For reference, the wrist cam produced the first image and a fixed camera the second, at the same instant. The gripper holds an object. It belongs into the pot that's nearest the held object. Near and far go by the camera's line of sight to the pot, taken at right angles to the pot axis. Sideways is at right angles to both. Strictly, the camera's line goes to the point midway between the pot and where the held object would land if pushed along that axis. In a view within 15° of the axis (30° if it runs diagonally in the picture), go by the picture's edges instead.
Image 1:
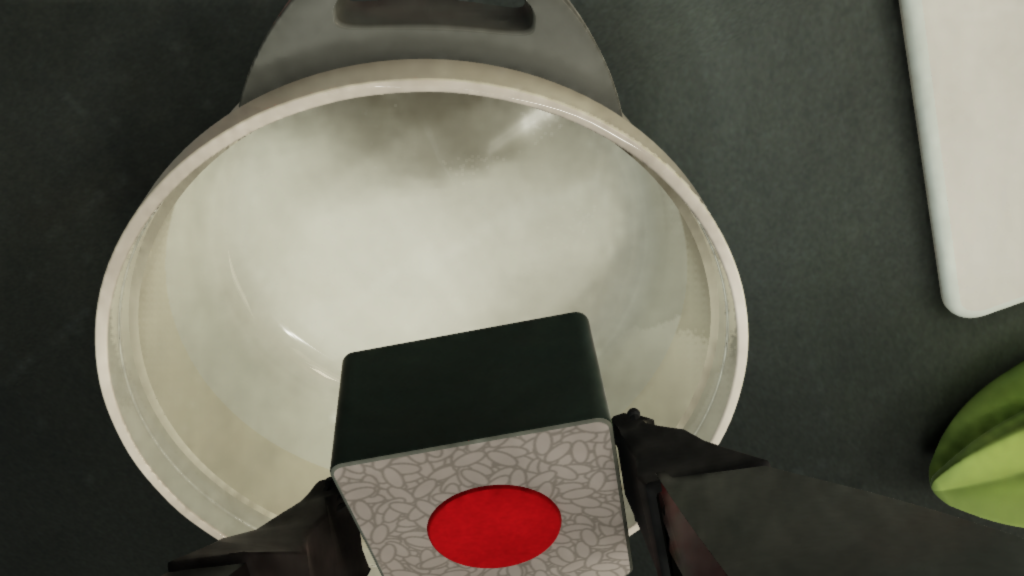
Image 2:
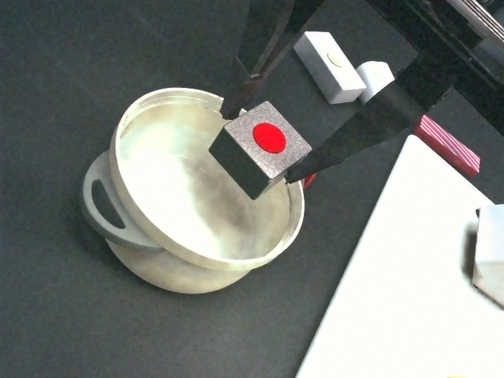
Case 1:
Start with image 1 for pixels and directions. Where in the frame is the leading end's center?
(486, 410)
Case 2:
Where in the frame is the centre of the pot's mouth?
(433, 390)
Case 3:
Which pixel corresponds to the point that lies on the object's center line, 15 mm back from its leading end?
(491, 486)
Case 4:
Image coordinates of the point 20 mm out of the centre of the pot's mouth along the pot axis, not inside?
(432, 470)
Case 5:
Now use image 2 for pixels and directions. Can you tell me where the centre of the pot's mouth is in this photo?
(217, 168)
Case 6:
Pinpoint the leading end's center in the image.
(251, 161)
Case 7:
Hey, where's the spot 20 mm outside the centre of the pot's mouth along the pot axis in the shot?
(234, 147)
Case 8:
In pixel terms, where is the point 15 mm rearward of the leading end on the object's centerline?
(263, 145)
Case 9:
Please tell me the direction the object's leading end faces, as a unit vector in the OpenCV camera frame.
[-0.42, 0.50, 0.76]
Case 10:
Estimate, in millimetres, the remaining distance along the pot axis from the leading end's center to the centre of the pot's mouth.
16.1 mm
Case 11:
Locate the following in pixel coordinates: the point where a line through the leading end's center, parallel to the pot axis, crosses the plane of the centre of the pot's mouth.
(236, 177)
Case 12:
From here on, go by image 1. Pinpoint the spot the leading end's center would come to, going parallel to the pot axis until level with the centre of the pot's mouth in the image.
(481, 349)
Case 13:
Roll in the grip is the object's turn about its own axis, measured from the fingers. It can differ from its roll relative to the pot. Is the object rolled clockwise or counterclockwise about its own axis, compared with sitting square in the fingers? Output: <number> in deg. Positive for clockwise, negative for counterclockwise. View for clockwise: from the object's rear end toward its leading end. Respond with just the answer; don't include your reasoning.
1
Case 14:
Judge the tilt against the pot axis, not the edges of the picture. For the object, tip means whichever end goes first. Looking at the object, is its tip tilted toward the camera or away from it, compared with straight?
toward
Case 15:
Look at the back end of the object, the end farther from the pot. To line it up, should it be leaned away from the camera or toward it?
Toward it
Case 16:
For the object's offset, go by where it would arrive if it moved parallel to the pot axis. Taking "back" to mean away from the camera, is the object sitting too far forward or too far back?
too far forward
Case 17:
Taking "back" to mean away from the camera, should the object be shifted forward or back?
back
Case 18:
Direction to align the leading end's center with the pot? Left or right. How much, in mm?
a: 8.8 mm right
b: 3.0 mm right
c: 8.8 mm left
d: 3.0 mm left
c
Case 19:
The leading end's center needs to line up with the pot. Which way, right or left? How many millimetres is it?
8.8 mm left
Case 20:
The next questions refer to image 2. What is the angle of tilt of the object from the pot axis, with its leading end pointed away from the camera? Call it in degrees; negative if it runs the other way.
6
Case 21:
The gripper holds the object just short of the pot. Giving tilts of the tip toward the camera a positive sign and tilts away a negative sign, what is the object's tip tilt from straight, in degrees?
-6°
